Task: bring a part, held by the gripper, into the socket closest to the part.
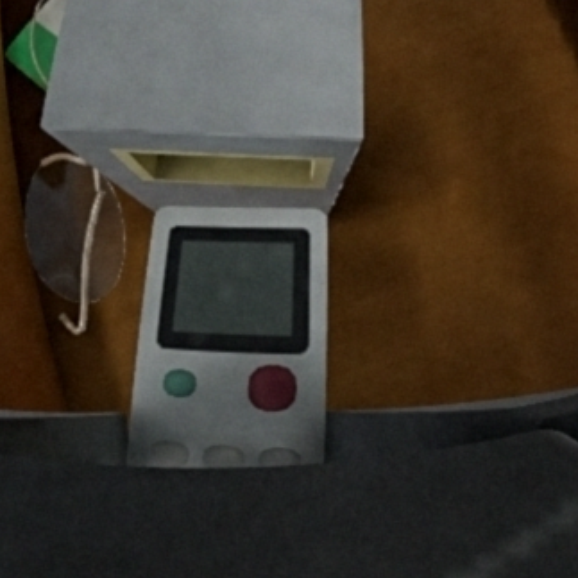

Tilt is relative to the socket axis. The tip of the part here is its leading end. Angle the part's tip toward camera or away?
toward

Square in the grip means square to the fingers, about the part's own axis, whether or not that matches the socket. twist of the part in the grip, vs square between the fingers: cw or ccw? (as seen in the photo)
ccw

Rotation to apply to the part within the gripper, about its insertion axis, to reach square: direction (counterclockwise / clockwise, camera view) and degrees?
clockwise, 7°

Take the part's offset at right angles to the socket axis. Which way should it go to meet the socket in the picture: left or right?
Left
